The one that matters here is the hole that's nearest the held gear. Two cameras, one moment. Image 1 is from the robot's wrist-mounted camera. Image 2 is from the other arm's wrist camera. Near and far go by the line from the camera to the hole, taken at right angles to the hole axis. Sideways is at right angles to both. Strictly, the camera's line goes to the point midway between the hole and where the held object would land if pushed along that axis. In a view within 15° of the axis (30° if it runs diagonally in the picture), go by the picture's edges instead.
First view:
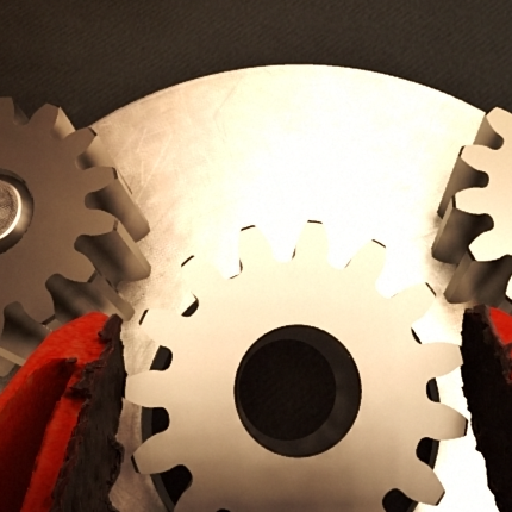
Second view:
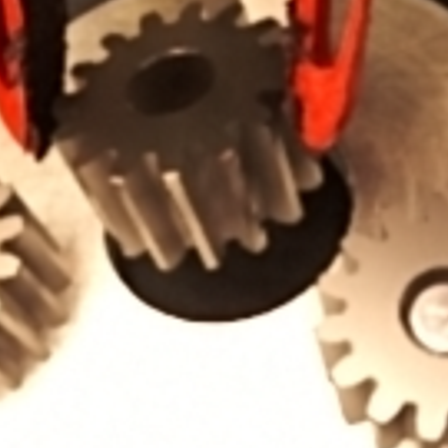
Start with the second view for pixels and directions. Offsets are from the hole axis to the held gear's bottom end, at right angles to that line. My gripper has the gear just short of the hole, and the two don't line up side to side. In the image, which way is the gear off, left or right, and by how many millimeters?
Left, 1 mm
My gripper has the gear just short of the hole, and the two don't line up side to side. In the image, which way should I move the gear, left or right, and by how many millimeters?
Right, 1 mm
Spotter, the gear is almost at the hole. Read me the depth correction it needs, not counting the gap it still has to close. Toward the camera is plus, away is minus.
-1 mm
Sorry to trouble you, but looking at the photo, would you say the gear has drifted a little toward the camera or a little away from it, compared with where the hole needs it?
toward
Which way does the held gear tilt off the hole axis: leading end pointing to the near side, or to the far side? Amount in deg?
near side, 10°
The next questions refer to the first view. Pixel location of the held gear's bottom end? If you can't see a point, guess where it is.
[287, 388]
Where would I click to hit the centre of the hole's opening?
[290, 407]
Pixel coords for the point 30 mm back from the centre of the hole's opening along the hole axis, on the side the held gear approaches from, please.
[280, 380]
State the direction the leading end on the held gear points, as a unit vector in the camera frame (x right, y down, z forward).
[-0.05, 0.28, 0.96]
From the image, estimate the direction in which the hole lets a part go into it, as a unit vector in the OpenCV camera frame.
[0.04, 0.41, 0.91]
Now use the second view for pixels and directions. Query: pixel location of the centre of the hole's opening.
[225, 208]
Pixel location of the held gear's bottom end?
[209, 177]
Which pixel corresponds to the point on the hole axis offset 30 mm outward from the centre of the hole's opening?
[193, 126]
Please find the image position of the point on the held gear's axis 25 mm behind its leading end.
[171, 83]
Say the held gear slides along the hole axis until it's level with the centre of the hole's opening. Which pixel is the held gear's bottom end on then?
[223, 212]
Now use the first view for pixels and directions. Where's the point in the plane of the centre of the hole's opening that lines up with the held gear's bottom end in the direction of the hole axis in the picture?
[291, 401]
